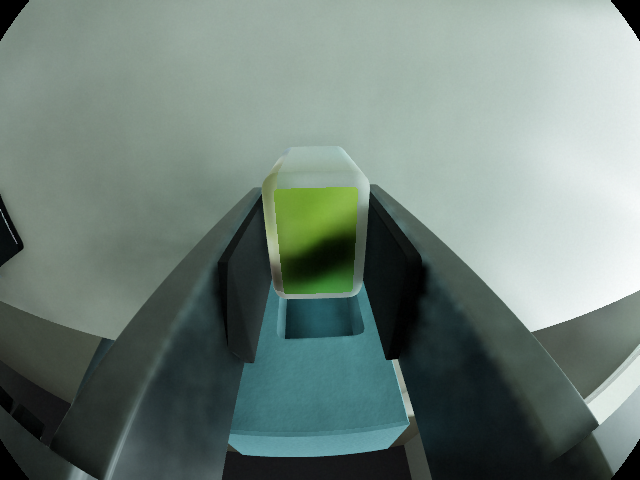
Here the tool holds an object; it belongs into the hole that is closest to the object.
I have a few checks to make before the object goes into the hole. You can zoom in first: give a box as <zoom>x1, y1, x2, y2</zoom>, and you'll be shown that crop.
<zoom>240, 120, 530, 410</zoom>
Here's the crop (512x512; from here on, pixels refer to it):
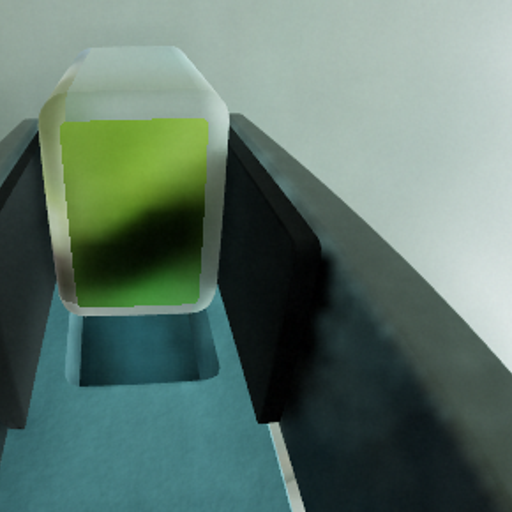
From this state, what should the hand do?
Tilt the object's back end 3° toward the viewer, pivoting on its leading end. Shift the object 1.9 mm away from the viewer. Then guide it straight in.
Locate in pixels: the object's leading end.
x=135, y=241
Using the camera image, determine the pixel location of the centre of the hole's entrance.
x=136, y=289
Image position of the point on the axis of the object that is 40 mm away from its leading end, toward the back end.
x=131, y=78
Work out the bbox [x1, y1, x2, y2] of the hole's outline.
[63, 223, 222, 386]
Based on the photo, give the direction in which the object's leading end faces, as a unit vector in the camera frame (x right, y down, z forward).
[0.02, 0.88, 0.47]
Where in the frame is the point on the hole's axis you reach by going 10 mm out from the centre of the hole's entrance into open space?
x=135, y=260
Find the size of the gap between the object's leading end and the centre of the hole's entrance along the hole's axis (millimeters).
17.6 mm
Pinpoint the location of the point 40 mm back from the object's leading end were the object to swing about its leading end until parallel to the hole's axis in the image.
x=132, y=81
